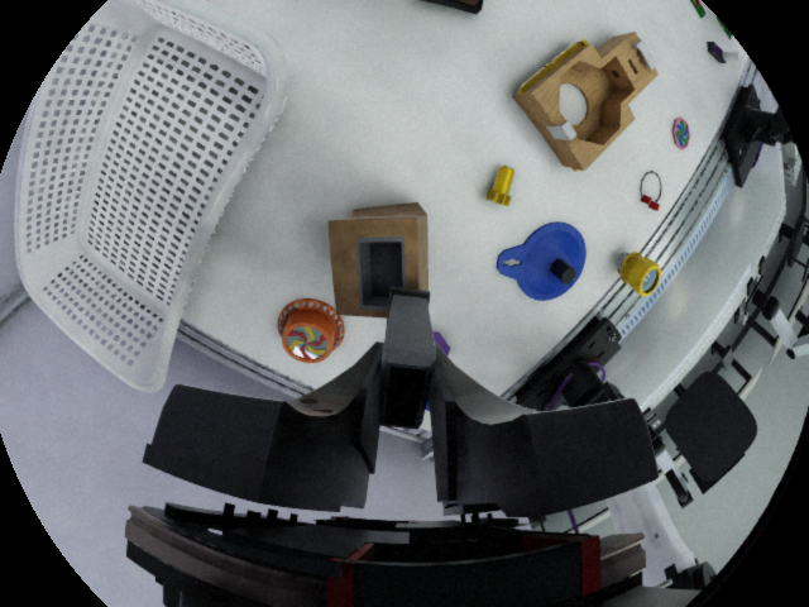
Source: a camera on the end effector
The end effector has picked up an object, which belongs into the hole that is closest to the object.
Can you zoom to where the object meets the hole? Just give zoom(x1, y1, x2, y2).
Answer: zoom(250, 180, 510, 440)
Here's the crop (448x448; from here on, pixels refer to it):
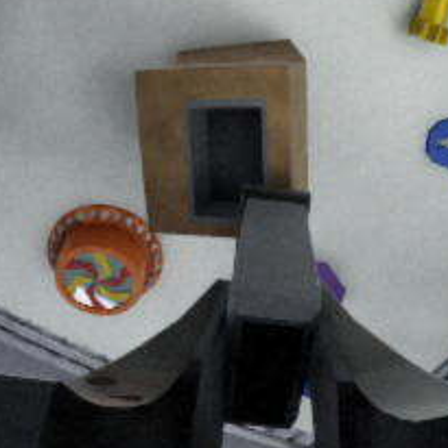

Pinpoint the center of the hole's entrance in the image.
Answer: (226, 164)

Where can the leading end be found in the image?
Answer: (270, 238)

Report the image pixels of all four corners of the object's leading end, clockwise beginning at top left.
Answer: (243, 183), (310, 191), (295, 289), (232, 282)

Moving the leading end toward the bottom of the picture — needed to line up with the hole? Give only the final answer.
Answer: no

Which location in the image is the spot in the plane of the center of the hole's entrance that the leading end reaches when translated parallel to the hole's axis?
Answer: (276, 228)

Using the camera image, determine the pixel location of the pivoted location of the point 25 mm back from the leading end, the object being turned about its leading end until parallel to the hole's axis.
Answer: (254, 265)

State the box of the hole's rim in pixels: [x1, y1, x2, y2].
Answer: [188, 107, 264, 219]

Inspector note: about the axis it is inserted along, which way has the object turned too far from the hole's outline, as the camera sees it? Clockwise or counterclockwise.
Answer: clockwise

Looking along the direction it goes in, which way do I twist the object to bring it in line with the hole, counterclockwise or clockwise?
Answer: Twist it 8° counterclockwise.

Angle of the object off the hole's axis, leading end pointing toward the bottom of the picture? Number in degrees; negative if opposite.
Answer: 1

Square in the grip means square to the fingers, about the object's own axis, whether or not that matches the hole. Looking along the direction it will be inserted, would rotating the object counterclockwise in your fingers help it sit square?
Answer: Yes

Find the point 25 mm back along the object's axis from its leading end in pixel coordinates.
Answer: (269, 265)

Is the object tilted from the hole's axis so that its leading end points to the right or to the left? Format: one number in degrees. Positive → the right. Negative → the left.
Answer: -12

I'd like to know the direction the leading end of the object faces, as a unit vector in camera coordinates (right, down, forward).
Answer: [0.02, -0.32, 0.95]

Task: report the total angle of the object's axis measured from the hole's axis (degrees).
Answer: 12
